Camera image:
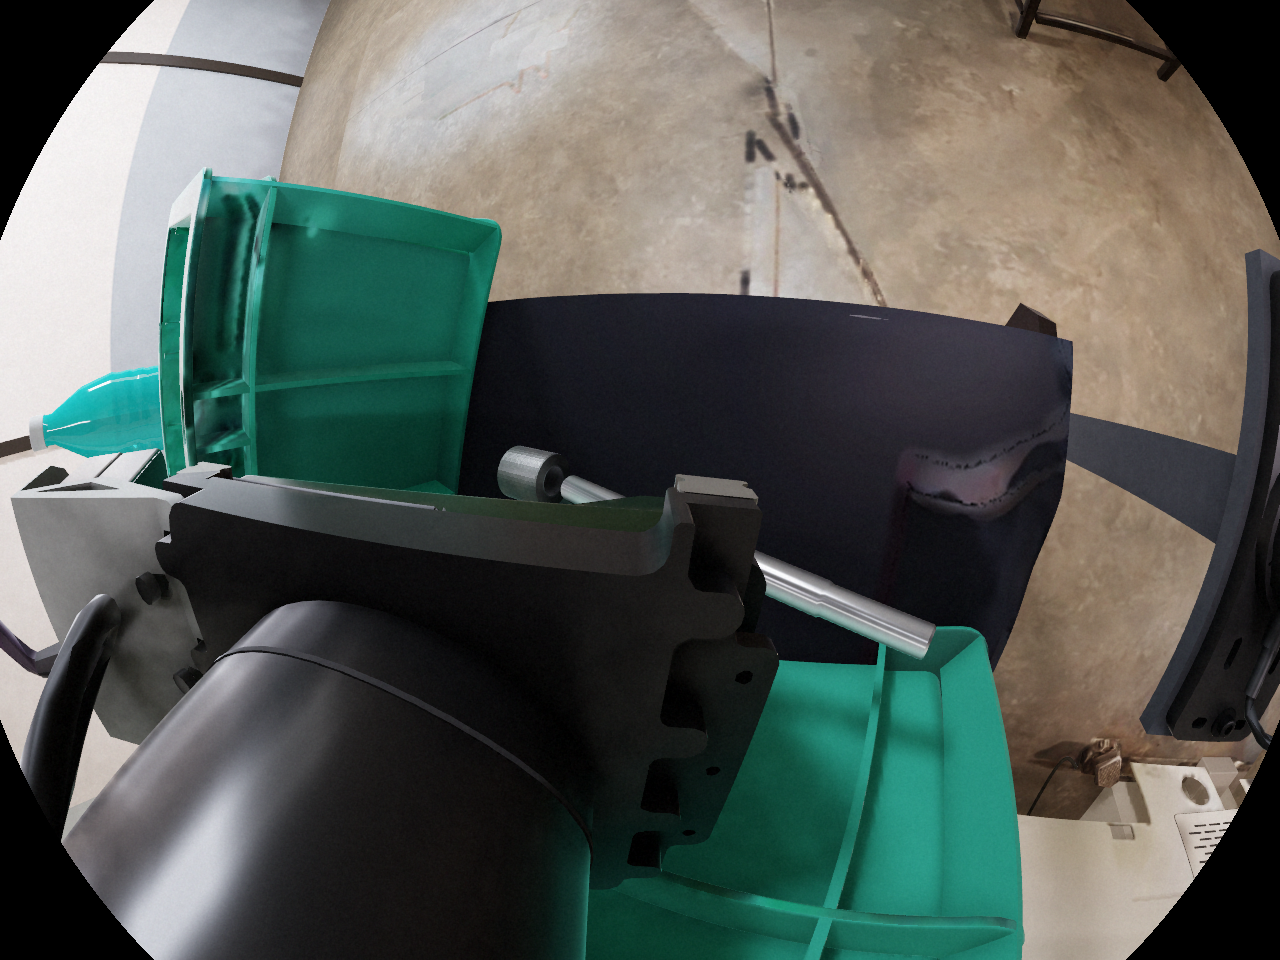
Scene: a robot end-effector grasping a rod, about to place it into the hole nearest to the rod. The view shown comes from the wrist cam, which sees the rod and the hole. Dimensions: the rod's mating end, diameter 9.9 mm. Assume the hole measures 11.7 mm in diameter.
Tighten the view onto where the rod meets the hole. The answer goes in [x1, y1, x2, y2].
[520, 420, 640, 540]
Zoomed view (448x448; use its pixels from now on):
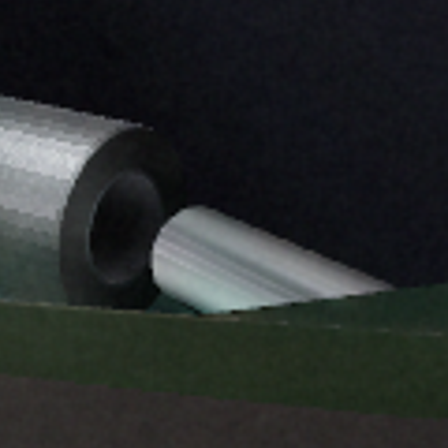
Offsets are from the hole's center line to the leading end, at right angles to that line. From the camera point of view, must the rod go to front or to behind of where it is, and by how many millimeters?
To front, 2 mm
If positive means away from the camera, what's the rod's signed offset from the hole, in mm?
+2 mm
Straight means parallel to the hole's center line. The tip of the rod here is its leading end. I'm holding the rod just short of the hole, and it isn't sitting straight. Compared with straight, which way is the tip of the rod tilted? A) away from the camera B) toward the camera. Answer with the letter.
A
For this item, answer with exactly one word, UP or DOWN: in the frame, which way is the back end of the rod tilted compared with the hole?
DOWN
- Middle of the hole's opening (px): (125, 228)
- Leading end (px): (184, 250)
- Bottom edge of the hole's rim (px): (112, 283)
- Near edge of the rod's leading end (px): (149, 240)
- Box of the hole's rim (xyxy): [89, 173, 160, 283]
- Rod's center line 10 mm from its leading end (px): (246, 278)
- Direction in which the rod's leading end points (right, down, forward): [-0.72, -0.27, 0.63]
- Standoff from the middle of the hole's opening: 7 mm
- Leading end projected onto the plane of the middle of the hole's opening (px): (133, 237)
